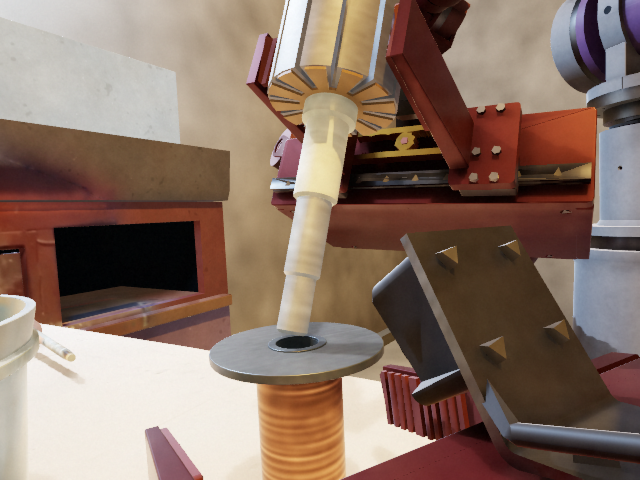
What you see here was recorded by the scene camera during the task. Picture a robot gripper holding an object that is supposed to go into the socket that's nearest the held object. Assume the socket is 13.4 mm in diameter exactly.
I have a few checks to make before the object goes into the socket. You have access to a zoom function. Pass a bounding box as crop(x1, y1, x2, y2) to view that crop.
crop(230, 250, 360, 380)
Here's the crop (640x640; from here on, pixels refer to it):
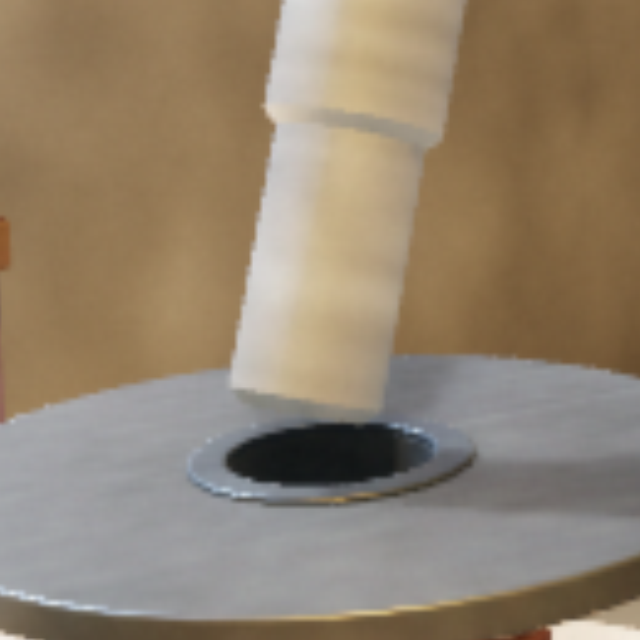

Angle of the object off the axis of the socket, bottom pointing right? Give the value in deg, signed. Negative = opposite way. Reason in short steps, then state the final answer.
Bottom at (302, 414)
20 mm back along its center line: (356, 108)
If it were straight, that would be at (286, 104)
The difference has a component of 70.4 px right
At about 15.48 px/mm, that's 70.4 / 15.48 = 4.5 mm
Its tail end leans asin(4.5 / 20) = 13° that way, so its bottom points left
Answer: -13

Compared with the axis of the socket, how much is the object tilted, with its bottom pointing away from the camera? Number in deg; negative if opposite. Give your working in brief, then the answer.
If it were straight, the object would be seen about 75° from end-on
It's seen about 89° from end-on
Its tail end leans 89 - 75 = 14° away from the camera, so its bottom points toward the camera
Answer: -14

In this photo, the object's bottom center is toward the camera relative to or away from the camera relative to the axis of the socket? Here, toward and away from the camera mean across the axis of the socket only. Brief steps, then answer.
Bottom at (302, 414), socket at (331, 452)
Gap along the axis ≈ 3.4 mm
Pushed straight in, it lands at (305, 466)
Its miss has a component of 11.6 px toward the camera
Scale that way ≈ 4.53 px/mm
Offset = 11.6 / 4.53 = 2.6 mm
Answer: Toward
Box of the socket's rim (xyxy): [227, 423, 435, 485]
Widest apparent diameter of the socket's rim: 209 px
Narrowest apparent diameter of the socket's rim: 61 px
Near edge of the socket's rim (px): (333, 485)
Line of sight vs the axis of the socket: 74 degrees
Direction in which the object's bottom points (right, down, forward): [-0.16, 0.97, -0.20]
